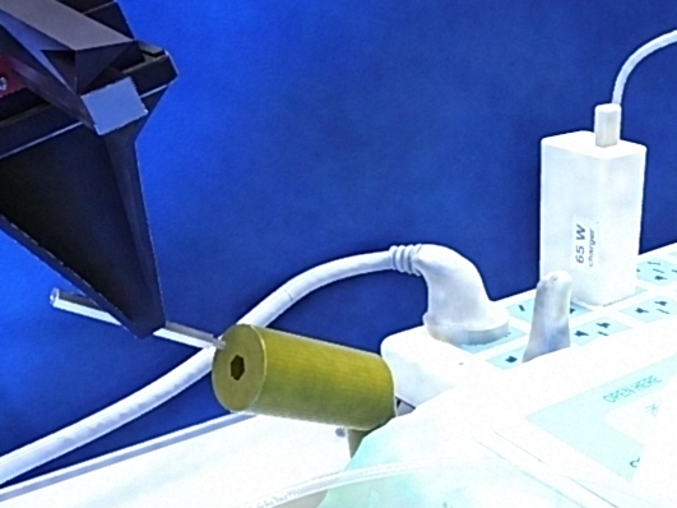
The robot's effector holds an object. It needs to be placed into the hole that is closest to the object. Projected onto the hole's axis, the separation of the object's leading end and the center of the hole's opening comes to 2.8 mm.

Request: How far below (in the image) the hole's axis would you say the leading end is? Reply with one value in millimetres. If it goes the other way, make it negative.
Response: -6
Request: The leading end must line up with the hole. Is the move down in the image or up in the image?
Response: Down
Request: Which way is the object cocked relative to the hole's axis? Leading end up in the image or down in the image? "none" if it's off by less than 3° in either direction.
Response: Down
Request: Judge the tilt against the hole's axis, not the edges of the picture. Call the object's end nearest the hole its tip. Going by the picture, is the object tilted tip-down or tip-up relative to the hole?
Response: tip-down
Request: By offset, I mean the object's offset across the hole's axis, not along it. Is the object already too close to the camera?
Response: No
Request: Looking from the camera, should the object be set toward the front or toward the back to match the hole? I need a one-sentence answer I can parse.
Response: It should be set toward the front.
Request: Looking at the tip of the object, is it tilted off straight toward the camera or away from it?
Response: Toward
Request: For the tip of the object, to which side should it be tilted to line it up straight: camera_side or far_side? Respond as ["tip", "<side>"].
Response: ["tip", "far_side"]
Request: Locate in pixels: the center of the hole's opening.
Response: x=237, y=367
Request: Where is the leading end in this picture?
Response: x=224, y=345
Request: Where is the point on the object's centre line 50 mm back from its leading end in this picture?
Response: x=56, y=297
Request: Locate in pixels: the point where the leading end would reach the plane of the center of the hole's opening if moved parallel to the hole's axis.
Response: x=231, y=347
